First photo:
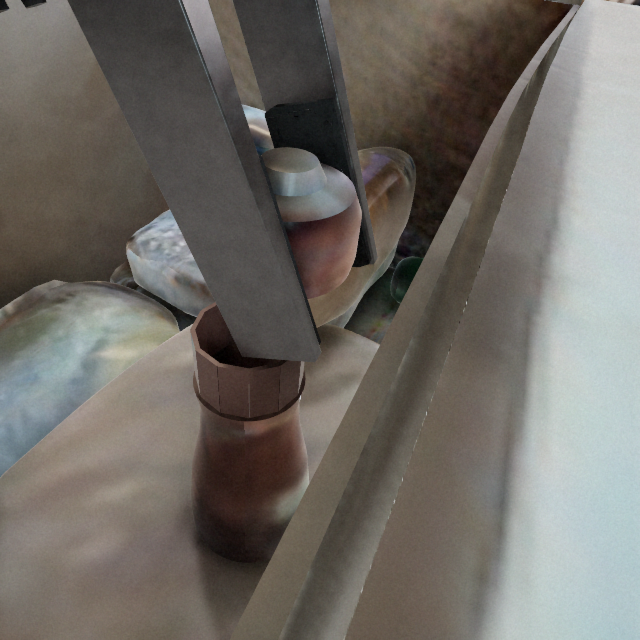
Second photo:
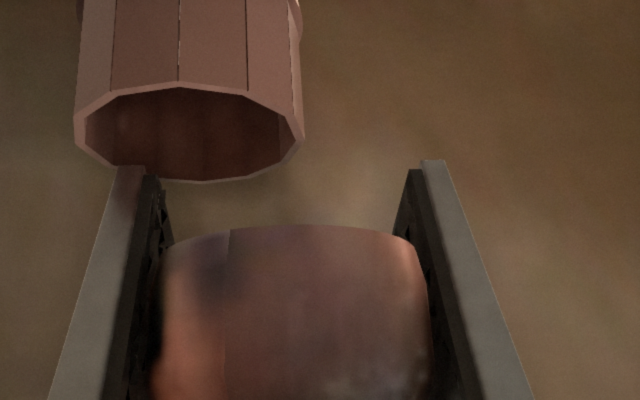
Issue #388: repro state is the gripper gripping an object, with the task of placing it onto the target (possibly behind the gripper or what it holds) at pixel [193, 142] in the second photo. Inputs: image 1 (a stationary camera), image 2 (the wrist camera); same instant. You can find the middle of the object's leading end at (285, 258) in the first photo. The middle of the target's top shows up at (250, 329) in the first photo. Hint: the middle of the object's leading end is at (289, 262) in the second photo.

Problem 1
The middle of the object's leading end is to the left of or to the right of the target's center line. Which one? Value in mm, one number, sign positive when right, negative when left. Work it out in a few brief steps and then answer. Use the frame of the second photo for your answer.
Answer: Leading end at (289, 262), target at (193, 142)
Gap along the axis ≈ 18.7 mm
Pushed straight on, it lands at (283, 151)
Its miss has a component of 89.8 px right
Scale that way ≈ 6.33 px/mm
Offset = 89.8 / 6.33 = 14.2 mm
So: +14.2
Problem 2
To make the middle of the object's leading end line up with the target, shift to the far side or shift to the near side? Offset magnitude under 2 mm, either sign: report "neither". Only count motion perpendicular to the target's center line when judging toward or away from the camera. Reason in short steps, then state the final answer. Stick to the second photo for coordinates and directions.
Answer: The second photo: leading end at (289, 262), target at (193, 142)
The first photo: leading end at (285, 258), target at (250, 329)
Let g be the gap along the axis, d the offset away from the second photo's camera, and s the offset to the right in the second photo
s ≈ 14.2 mm
In the second photo it looks 17.8 mm out along the axis: 0.9 g + 0.44 d - 0.04 s = 17.8
In the first photo it looks 10.5 mm across the axis (right is positive): 0.85 d + 0.53 s = 10.5
Solving: g = 18.7 mm, d = 3.5 mm
So: near side
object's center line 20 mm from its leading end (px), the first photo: (288, 197)
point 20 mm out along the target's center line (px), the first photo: (249, 275)
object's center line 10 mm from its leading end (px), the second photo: (290, 329)
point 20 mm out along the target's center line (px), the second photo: (192, 269)
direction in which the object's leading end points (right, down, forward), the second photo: [-0.04, -0.94, 0.34]
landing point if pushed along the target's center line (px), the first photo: (283, 307)
